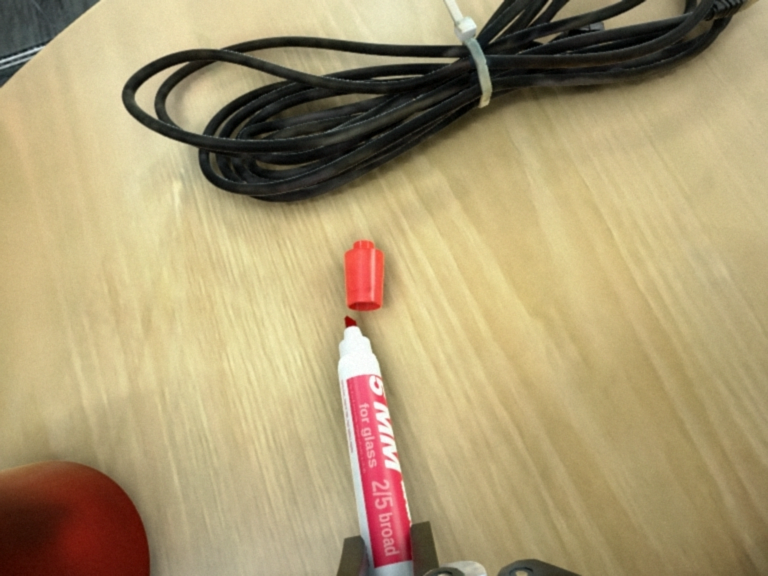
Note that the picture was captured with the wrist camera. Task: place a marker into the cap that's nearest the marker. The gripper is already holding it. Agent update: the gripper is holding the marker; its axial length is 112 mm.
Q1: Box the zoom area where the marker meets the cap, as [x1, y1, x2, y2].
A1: [280, 290, 410, 420]
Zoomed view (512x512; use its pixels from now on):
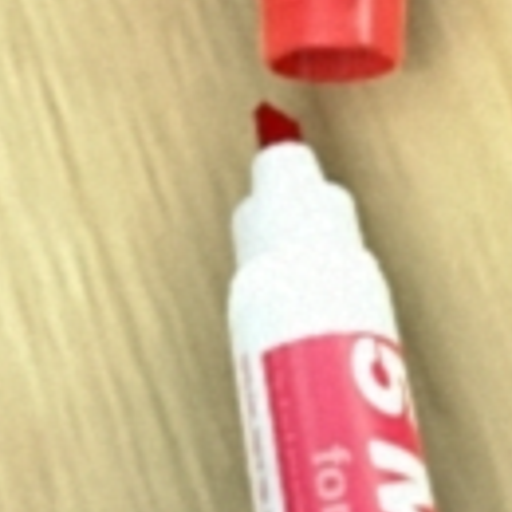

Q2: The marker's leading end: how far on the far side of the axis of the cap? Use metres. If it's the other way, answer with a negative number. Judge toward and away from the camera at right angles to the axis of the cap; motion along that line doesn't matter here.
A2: +0.0039

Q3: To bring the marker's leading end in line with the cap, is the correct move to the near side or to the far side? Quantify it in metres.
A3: near side, 0.0039 m

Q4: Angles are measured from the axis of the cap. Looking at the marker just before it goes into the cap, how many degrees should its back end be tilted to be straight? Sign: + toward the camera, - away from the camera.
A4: -16°

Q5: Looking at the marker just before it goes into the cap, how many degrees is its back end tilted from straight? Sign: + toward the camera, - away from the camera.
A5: +16°

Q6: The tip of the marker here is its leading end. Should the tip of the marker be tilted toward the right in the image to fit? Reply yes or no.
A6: yes

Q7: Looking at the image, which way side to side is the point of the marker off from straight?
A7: Left
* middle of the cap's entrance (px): [332, 64]
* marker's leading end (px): [267, 107]
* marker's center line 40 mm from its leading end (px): [327, 454]
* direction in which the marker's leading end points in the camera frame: [-0.19, -0.81, 0.55]
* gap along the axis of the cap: 0.0037 m
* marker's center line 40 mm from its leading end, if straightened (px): [265, 485]
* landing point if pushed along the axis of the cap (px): [267, 74]
